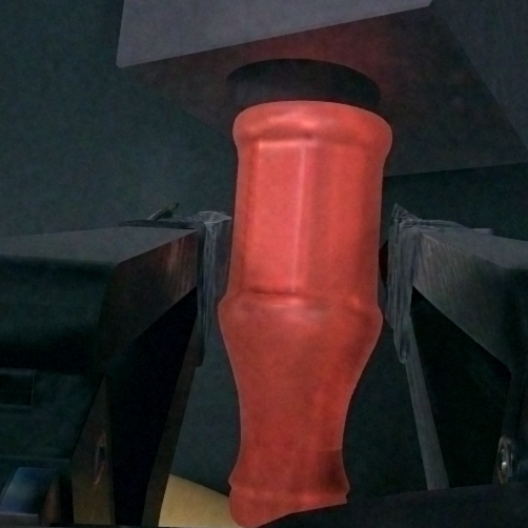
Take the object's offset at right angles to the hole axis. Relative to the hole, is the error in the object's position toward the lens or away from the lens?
Toward the lens

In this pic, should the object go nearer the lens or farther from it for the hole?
Farther

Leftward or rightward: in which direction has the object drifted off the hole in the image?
Rightward

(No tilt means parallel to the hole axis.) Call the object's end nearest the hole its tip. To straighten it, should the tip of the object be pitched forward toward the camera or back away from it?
The tip should be pitched back away from the camera.
